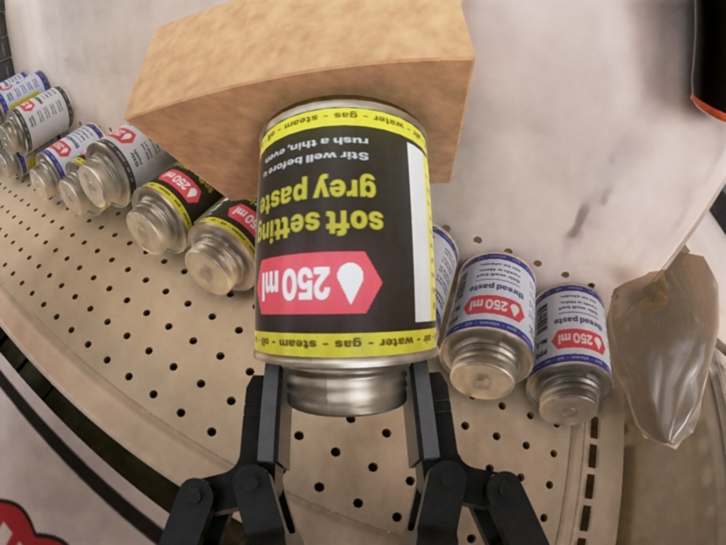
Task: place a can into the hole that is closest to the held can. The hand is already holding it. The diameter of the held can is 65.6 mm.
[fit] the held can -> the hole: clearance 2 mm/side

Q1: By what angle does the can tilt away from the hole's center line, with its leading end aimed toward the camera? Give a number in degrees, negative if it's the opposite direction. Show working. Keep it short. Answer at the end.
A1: If it were straight, the can would be seen about 60° from end-on
It's seen about 63° from end-on
Its back end leans 63 - 60 = 3° away from the camera, so its leading end points toward the camera
Answer: 3
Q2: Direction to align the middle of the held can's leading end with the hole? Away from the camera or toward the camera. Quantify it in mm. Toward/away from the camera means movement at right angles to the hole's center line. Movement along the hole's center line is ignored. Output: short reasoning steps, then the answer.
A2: Leading end at (343, 145), hole at (342, 145)
Gap along the axis ≈ 5.4 mm
Pushed straight in, it lands at (343, 133)
Its miss has a component of 11.2 px toward the camera
Scale that way ≈ 1.24 px/mm
Offset = 11.2 / 1.24 = 9.0 mm
Answer: 9.0 mm away
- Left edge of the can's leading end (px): (261, 148)
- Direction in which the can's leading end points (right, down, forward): [-0.02, -0.99, 0.12]
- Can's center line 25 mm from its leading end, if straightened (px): (343, 203)
